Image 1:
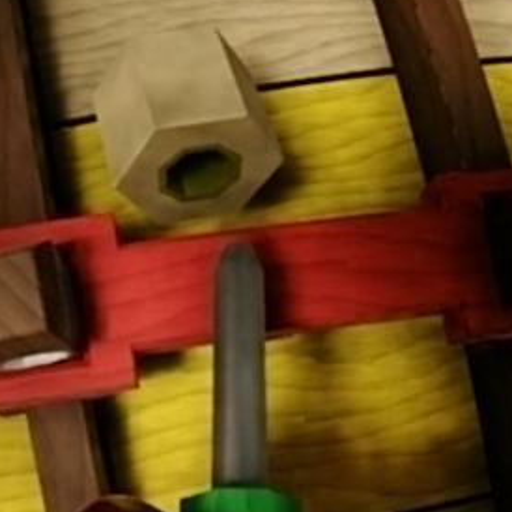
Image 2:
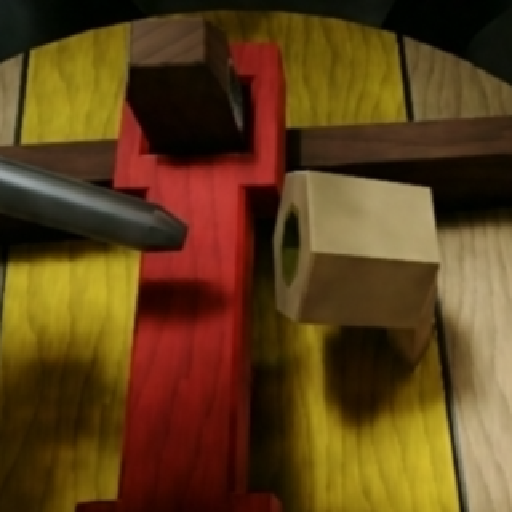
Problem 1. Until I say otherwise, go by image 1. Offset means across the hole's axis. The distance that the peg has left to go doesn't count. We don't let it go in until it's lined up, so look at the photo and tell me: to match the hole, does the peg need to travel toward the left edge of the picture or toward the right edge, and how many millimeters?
Toward the left edge, 2.2 mm
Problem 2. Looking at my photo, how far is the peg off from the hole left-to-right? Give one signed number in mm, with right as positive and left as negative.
+2.2 mm
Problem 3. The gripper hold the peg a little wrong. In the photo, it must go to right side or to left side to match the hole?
Left side
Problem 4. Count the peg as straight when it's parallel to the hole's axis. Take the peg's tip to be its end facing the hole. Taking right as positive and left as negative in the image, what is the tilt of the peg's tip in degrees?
13°
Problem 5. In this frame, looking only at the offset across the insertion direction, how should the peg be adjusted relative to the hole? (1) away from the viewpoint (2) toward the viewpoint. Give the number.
1
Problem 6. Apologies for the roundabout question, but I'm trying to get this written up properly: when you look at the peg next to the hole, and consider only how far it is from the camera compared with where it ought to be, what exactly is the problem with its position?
It's too close to the camera
